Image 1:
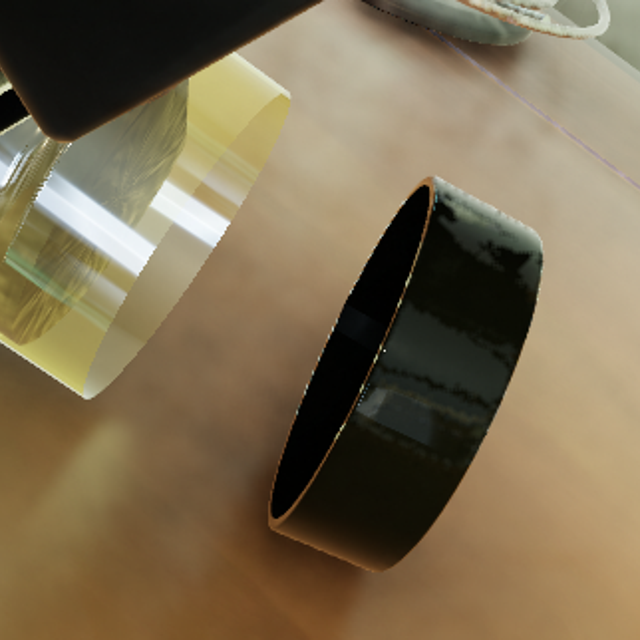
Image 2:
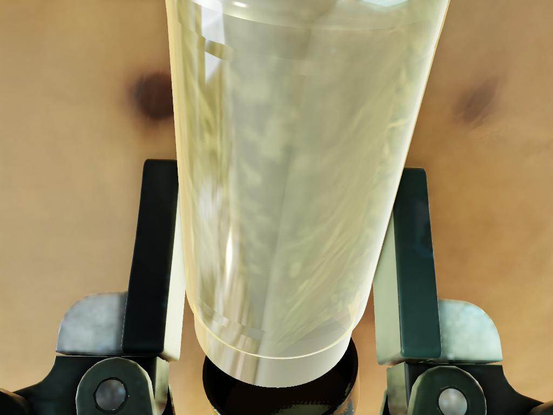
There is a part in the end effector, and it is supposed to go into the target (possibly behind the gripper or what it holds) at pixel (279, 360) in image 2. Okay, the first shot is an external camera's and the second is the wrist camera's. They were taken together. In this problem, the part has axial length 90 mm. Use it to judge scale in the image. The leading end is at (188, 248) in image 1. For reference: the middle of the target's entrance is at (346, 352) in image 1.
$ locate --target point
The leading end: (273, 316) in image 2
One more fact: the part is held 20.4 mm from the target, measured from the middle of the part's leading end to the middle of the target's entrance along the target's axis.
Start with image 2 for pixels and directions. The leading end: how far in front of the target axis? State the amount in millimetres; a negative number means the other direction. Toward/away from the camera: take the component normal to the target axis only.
+2.7
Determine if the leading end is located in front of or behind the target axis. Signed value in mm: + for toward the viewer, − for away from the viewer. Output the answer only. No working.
+2.7
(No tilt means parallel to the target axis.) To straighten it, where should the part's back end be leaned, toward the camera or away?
It should be leaned away from the camera.
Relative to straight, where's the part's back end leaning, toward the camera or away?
It's leaning toward the camera.
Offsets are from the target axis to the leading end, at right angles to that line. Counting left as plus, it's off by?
-0.6 mm
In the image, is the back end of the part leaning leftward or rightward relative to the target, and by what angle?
Rightward, 10°
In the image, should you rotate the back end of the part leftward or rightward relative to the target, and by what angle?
Leftward, 10°
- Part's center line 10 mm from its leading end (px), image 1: (109, 193)
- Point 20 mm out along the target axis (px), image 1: (181, 274)
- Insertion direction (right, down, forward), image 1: [0.88, 0.39, 0.29]
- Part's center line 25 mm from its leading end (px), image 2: (280, 246)
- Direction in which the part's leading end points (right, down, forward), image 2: [-0.07, 0.76, 0.64]
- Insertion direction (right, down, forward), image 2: [0.12, 0.81, 0.57]
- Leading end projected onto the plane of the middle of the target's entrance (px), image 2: (283, 367)
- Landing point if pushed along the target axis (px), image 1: (357, 330)
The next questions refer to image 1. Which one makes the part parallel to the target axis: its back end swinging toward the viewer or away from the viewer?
Toward
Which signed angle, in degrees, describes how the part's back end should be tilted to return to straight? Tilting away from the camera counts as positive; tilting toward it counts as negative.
-7°
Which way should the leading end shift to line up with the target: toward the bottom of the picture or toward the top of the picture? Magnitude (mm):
2.8 mm down
